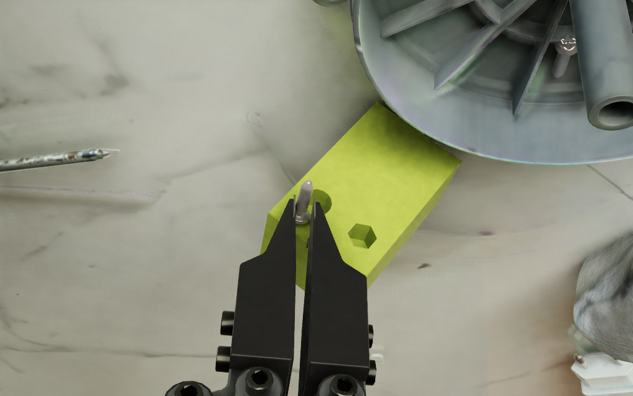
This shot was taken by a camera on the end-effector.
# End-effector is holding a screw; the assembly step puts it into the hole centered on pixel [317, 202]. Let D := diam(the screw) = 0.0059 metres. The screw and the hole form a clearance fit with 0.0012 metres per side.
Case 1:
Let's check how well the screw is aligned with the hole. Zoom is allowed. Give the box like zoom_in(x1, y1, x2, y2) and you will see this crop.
zoom_in(240, 170, 360, 290)
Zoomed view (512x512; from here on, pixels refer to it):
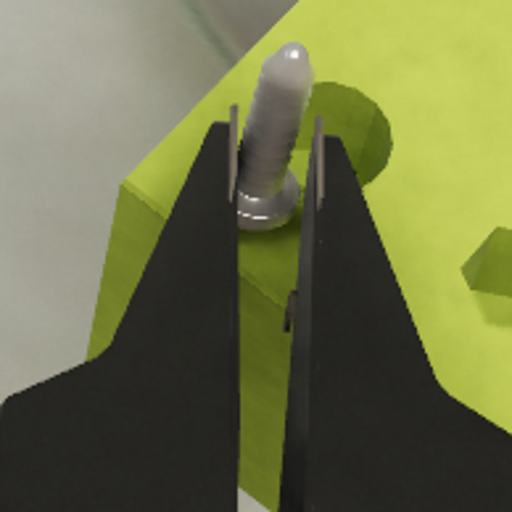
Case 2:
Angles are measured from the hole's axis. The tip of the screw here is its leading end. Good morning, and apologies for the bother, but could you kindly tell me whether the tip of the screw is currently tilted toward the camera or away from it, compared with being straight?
Toward
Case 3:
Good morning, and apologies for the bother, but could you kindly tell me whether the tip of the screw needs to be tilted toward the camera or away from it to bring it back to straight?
Away
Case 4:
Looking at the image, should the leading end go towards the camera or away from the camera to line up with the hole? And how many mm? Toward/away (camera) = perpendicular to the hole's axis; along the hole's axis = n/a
Away, 7.8 mm
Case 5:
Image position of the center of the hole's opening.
[329, 136]
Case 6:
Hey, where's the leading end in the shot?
[248, 205]
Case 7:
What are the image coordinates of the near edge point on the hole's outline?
[314, 190]
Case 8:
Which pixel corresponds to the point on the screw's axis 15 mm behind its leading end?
[297, 44]
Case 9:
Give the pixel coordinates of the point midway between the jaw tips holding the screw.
[266, 112]
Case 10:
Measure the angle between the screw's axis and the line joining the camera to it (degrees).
43°
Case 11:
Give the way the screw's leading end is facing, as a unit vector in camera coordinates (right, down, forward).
[-0.21, 0.68, 0.70]
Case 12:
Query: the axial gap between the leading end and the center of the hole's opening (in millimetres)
1.8 mm
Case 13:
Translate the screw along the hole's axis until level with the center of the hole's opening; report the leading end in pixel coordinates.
[245, 218]
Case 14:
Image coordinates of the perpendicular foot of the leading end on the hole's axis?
[333, 123]
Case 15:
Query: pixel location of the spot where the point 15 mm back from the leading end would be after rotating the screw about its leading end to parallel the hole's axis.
[281, 86]
